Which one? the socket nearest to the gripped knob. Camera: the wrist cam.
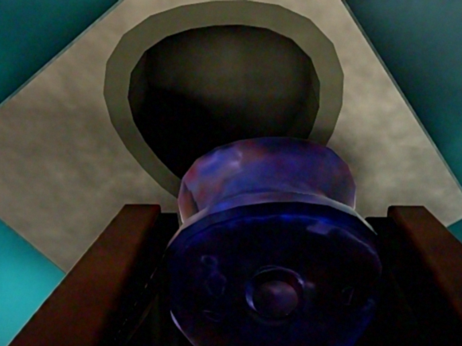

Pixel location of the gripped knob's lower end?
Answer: [267, 210]

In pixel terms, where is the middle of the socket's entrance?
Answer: [225, 114]

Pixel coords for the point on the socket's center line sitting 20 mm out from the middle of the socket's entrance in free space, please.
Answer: [217, 187]

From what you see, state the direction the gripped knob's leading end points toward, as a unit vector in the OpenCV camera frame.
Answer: [-0.01, -0.40, 0.91]

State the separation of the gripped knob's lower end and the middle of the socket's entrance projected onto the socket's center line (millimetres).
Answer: 6.1

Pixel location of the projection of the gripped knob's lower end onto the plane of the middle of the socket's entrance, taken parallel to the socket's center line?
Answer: [266, 188]

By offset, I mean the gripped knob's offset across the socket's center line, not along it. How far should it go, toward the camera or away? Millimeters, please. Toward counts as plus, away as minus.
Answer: +11.7 mm

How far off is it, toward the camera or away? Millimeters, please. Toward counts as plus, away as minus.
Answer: -11.7 mm

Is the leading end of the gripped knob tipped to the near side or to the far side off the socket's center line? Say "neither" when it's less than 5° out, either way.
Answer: far side

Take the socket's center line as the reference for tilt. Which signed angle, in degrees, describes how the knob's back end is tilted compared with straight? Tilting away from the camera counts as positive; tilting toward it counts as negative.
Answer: -7°
